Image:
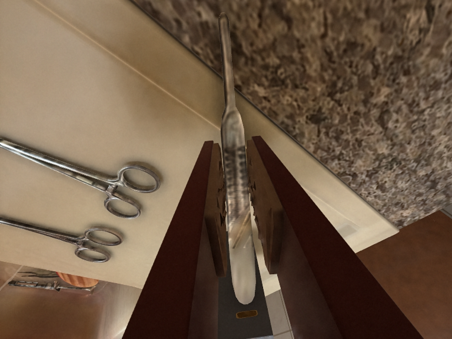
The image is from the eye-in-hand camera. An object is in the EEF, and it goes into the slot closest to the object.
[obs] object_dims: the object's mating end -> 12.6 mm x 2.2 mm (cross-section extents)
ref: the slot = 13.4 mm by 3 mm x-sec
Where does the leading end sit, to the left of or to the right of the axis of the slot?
Right

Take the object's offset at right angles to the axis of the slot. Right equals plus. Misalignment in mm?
3 mm

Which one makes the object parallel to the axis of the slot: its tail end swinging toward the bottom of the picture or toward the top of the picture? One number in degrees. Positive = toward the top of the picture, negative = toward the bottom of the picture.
-18

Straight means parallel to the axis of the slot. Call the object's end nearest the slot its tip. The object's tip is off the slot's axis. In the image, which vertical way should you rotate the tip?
Up

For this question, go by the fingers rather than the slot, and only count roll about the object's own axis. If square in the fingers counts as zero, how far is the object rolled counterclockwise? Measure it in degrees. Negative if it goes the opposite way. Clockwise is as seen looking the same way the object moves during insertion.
-1

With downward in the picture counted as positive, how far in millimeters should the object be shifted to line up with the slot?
-2 mm
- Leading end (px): (245, 303)
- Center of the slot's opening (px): (246, 314)
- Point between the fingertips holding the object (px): (234, 165)
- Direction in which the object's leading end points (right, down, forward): [0.09, 0.95, 0.31]

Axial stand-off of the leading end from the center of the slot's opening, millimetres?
Hard to tell when looking along the axis: roughly 17 to 33 mm. A look from the side would settle it.
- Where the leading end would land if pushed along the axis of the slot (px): (251, 317)
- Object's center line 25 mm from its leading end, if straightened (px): (238, 286)
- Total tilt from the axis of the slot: 19°
